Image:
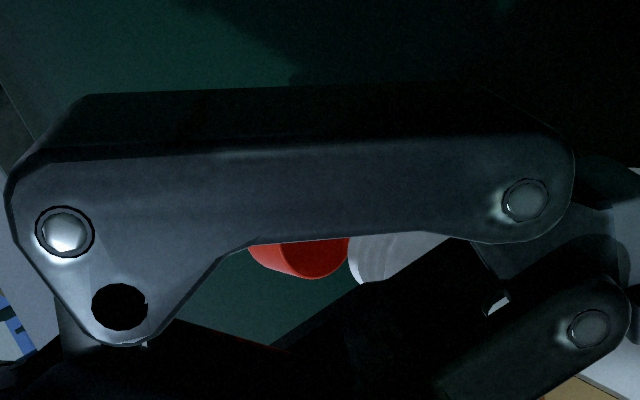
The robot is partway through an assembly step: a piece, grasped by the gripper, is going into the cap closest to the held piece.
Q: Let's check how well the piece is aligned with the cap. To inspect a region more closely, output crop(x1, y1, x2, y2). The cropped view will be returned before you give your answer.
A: crop(250, 150, 450, 350)
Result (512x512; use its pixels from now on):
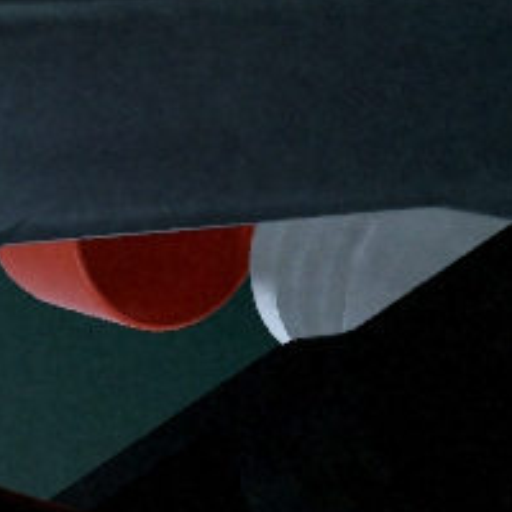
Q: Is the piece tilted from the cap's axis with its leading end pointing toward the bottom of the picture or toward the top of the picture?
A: up
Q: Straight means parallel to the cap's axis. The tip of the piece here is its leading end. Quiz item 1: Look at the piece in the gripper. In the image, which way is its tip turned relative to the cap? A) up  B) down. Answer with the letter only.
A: A
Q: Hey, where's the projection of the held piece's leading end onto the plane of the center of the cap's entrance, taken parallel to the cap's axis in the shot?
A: [236, 222]
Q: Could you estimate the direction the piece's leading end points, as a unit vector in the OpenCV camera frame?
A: [-0.56, -0.21, 0.80]
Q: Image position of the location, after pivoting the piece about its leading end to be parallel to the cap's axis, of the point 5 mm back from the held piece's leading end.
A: [367, 246]
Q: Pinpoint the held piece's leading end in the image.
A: [333, 240]
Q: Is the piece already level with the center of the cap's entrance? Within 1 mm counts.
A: no
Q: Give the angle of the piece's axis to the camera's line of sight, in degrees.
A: 42.7°
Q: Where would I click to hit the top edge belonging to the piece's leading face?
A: [364, 131]
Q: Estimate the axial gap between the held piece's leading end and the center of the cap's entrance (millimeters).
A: 15.3 mm
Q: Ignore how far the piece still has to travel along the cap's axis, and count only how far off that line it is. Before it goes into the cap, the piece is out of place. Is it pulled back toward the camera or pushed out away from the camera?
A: Pushed out
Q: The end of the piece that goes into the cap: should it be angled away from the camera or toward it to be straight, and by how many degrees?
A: Toward the camera, 3.7°
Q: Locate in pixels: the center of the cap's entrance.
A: [176, 199]
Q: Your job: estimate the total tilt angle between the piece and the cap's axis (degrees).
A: 9.0°
